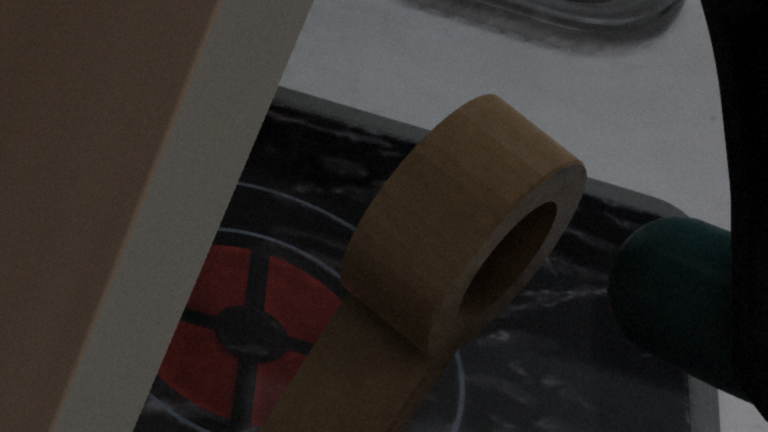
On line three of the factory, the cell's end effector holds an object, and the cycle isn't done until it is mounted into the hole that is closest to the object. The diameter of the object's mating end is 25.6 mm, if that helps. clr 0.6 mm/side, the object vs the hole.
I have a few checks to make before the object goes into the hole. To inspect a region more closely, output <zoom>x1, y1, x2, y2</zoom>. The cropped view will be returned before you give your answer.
<zoom>320, 0, 750, 430</zoom>
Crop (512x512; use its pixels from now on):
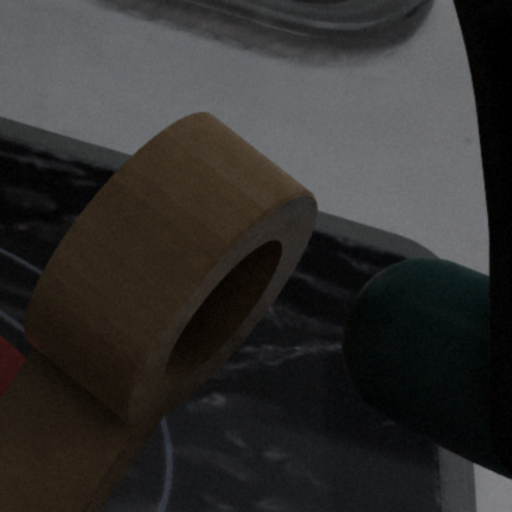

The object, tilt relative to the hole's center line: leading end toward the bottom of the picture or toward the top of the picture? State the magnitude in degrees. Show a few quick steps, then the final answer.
Leading end at [357, 313]
20 mm back along its center line: [472, 362]
If it were straight, that would be at [461, 395]
The difference has a component of 32.9 px toward the top of the picture
At about 6.77 px/mm, that's 32.9 / 6.77 = 4.9 mm
Its rear end leans asin(4.9 / 20) = 14° that way, so its leading end points toward the bottom of the picture
So: Down, 14°

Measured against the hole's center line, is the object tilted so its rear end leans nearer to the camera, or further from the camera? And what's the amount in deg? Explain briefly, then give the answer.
If it were straight, the object would be seen about 78° from end-on
It's seen about 67° from end-on
Its rear end leans 78 - 67 = 11° nearer to the camera, so its leading end points further from the camera
So: Nearer, 11°

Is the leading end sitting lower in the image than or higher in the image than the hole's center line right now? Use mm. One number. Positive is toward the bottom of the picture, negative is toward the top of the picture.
-12.2

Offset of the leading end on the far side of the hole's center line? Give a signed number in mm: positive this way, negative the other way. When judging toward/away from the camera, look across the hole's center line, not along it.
4.6

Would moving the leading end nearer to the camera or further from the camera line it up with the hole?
Nearer
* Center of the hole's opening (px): [223, 311]
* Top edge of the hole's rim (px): [280, 241]
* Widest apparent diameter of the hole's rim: 179 px
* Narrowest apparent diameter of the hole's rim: 44 px
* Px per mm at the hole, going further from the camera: 1.6
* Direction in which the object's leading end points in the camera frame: [-0.81, -0.35, 0.47]

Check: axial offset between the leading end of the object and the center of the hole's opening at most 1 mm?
No
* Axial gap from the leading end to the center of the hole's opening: 15.1 mm
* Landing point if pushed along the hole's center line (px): [280, 252]
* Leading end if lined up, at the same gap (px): [301, 373]
